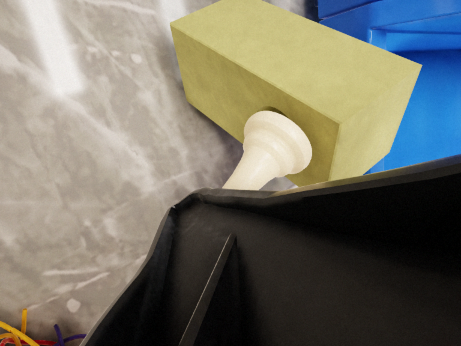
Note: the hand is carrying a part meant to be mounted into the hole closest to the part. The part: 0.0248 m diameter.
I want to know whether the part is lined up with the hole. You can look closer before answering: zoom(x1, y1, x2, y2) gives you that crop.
zoom(160, 0, 430, 270)
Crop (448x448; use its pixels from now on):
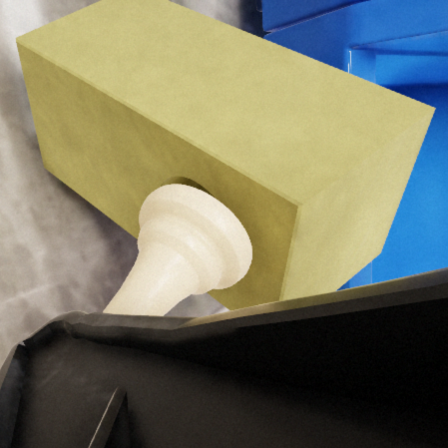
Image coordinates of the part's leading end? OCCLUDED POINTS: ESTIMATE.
(199, 231)
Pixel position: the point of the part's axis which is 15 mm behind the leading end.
(157, 282)
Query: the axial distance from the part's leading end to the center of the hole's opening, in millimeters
10
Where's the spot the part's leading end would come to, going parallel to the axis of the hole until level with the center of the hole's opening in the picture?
(234, 207)
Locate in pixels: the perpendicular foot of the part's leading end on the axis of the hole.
(165, 250)
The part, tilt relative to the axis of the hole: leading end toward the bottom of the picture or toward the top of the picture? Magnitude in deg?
14 degrees up
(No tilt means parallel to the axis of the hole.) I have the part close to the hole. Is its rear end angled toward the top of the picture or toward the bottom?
Bottom
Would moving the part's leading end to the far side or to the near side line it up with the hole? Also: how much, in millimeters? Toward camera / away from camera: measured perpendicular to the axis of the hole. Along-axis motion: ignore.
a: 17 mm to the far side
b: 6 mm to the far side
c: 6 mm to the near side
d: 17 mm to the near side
a
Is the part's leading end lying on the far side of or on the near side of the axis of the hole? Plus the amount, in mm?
17 mm to the near side
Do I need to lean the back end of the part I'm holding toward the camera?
No.
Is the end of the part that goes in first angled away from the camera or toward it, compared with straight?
away
